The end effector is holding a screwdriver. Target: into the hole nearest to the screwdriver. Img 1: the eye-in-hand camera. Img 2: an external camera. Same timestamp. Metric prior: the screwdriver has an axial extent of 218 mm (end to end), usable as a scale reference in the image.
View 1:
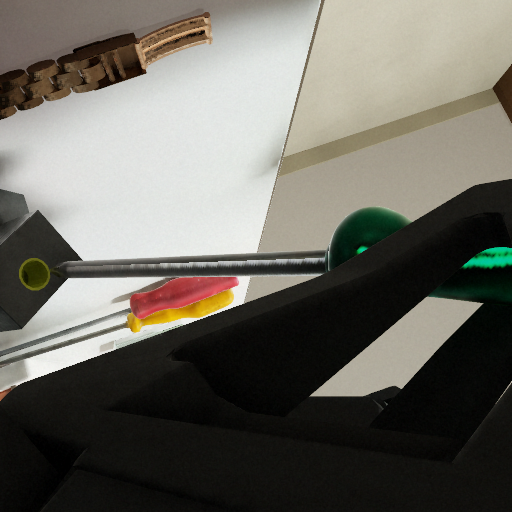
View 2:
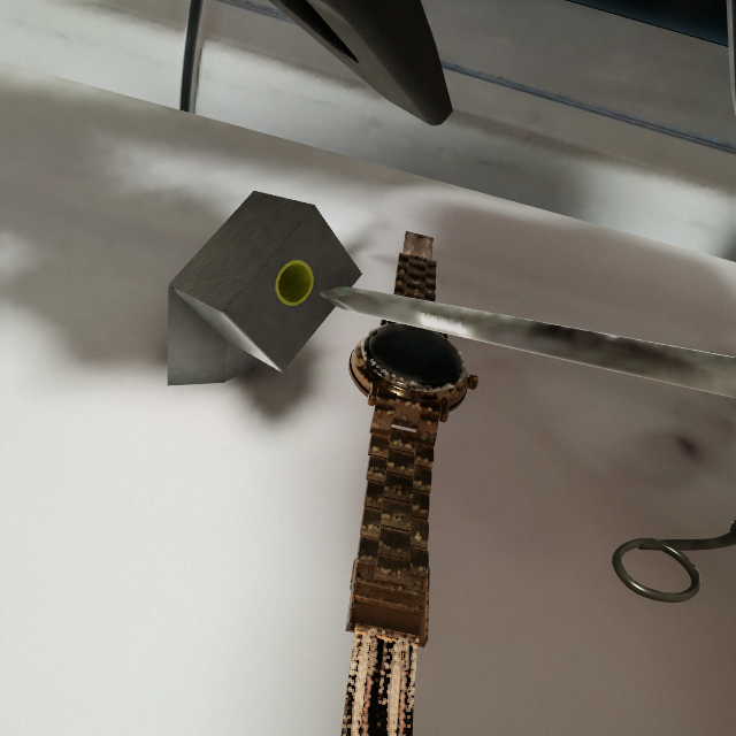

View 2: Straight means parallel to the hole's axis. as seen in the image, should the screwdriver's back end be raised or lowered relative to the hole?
it should be lowered.

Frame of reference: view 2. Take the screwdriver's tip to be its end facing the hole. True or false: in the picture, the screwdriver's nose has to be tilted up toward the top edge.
True

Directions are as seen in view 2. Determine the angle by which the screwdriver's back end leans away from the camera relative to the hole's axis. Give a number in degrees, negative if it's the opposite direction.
-1
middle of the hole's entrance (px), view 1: (34, 274)
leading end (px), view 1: (49, 270)
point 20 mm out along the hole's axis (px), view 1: (64, 266)
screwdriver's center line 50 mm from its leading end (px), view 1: (136, 267)
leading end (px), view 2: (321, 293)
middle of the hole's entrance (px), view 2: (294, 283)
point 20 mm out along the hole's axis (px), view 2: (346, 303)
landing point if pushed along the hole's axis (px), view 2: (295, 283)
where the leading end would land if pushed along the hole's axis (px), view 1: (34, 274)
